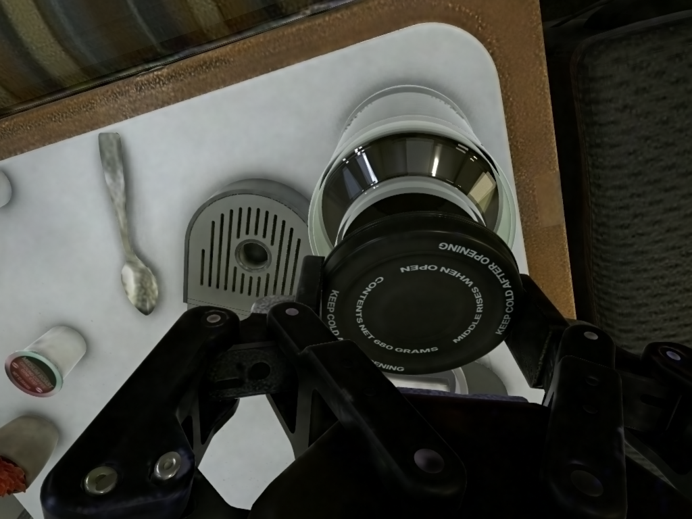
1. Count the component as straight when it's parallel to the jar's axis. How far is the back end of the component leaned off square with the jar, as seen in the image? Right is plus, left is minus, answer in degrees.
3°

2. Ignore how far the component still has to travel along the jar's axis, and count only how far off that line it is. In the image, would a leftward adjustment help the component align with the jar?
Yes

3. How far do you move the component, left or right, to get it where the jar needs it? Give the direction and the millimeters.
0.7 mm left

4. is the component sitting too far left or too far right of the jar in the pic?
too far right

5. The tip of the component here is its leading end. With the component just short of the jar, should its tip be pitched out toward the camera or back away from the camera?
Back away from the camera

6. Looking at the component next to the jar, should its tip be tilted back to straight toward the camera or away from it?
Its tip should be tilted back away from the camera.
